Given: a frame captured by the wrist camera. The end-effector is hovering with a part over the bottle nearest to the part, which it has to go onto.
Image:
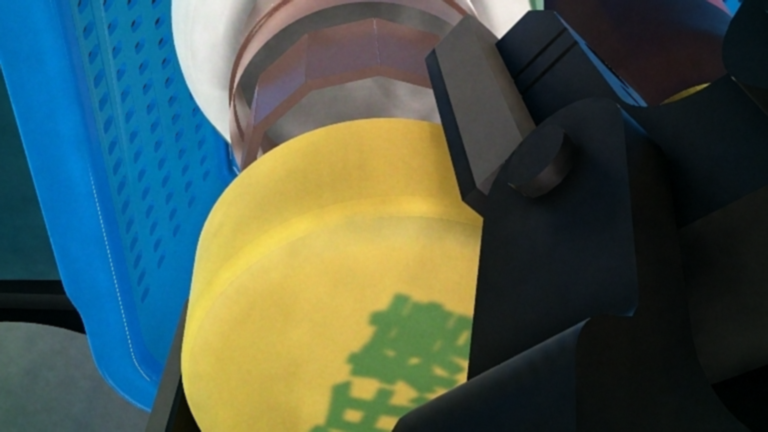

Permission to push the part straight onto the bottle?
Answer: No. Tilt the part's rear end 3 degrees away from the camera, pivoting on its leading end. Then guide it straight on.
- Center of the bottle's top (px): [374, 186]
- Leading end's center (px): [379, 278]
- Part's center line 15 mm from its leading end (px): [391, 373]
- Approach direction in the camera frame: [-0.06, -0.60, 0.80]
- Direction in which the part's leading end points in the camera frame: [-0.08, -0.56, 0.83]
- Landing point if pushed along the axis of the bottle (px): [371, 184]
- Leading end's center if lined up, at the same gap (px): [382, 281]
